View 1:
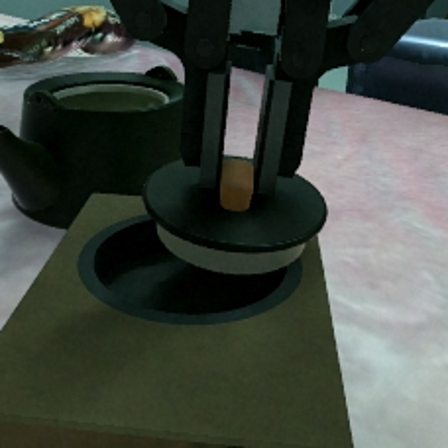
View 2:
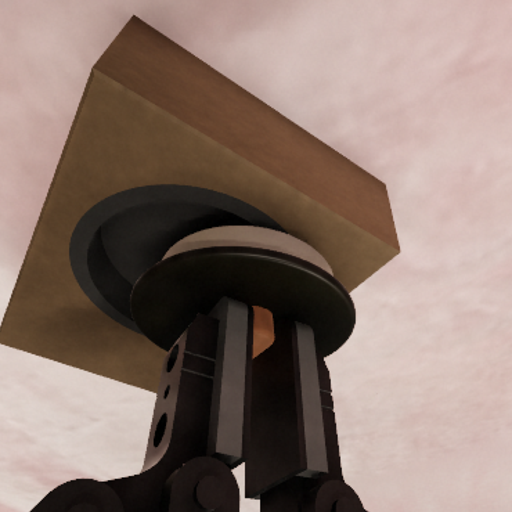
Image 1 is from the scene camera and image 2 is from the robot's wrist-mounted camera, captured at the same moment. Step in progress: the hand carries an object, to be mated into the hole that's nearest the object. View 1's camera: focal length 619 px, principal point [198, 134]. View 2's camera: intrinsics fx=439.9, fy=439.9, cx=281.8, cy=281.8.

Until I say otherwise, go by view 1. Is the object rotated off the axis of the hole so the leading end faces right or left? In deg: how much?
3 degrees left

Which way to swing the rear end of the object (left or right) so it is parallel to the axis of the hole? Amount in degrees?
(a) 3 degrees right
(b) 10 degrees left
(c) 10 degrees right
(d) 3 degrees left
d

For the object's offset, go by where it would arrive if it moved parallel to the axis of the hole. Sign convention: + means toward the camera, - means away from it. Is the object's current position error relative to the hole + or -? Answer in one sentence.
The error is -.

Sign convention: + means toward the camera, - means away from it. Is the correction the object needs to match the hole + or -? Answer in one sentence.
The correction is +.

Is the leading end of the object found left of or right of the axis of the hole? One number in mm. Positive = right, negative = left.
+12.6

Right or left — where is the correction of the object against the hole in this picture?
Left

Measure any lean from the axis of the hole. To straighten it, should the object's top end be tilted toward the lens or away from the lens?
Away from the lens, 5 degrees.

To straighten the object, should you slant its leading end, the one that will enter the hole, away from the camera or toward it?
toward
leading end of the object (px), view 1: [230, 230]
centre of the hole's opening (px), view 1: [190, 258]
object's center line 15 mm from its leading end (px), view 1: [235, 190]
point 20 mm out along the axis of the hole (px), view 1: [192, 199]
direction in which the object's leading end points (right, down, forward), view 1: [-0.08, 0.91, 0.40]
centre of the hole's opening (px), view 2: [191, 282]
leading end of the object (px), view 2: [247, 284]
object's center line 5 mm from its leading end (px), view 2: [246, 298]
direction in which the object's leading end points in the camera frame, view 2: [0.03, -0.80, 0.59]
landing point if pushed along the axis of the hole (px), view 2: [248, 273]
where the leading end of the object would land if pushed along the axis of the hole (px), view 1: [230, 241]

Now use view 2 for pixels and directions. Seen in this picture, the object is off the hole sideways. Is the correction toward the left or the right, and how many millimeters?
Toward the left, 15.9 mm
